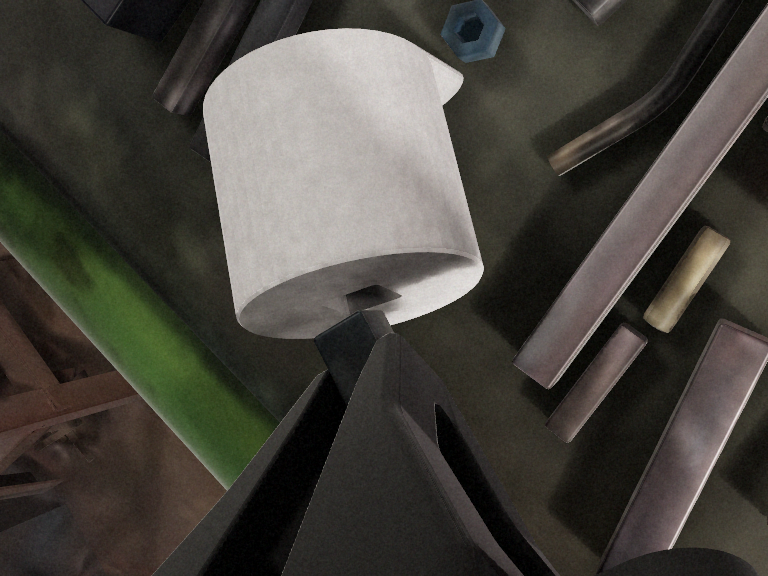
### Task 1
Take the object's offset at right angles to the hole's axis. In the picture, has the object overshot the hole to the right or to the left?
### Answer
It has overshot to the left.

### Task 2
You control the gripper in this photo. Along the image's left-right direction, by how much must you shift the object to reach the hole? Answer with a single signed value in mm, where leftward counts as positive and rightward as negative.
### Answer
-3.2 mm

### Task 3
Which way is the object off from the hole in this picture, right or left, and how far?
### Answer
Left, 3.2 mm

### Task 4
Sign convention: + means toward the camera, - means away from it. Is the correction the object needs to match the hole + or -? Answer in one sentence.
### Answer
The correction is -.

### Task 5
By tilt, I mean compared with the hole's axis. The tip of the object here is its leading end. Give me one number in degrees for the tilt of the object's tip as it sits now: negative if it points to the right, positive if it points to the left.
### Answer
+16°

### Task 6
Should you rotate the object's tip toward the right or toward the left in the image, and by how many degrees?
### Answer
Toward the right, 16°

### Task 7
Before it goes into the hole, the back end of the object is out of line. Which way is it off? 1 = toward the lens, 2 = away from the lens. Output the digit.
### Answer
2

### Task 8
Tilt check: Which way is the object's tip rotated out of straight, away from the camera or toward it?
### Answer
The tip is rotated 5° toward the camera.

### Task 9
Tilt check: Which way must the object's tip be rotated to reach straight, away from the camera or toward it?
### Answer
The tip must be rotated 5° away from the camera.
